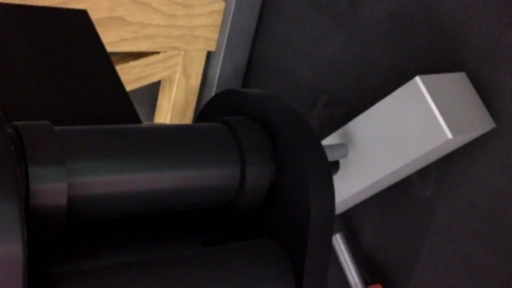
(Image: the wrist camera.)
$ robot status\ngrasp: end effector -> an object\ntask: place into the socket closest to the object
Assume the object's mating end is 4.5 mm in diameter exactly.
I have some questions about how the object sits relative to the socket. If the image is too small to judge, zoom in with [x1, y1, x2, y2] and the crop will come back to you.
[290, 110, 390, 210]
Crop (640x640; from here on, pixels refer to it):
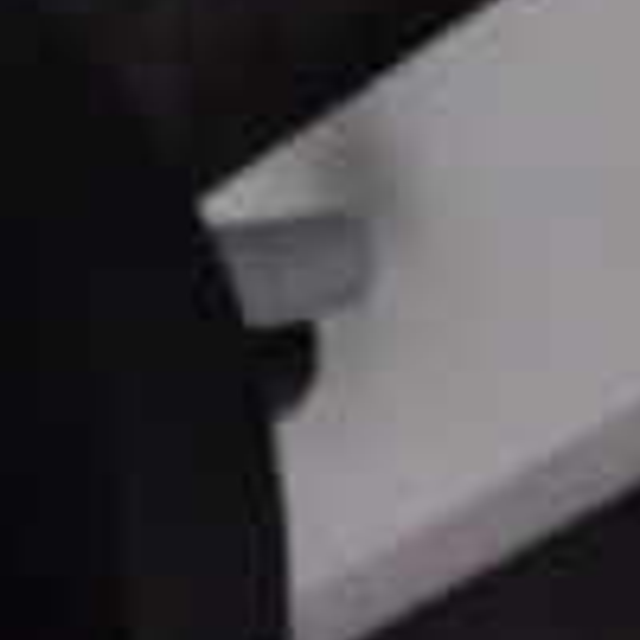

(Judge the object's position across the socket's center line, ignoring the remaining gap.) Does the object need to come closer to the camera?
No.

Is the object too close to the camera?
Yes.

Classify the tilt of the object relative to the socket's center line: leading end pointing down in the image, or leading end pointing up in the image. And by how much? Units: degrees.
3° down

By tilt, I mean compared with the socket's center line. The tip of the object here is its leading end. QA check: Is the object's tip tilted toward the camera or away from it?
The tip is tilted 7° toward the camera.
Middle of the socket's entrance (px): [254, 347]
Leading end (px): [351, 259]
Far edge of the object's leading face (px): [313, 268]
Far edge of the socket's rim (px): [194, 360]
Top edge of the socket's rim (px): [236, 271]
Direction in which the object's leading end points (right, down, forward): [0.76, -0.09, 0.64]
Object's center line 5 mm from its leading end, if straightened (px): [285, 274]
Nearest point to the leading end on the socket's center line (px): [229, 353]
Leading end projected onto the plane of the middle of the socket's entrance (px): [376, 253]
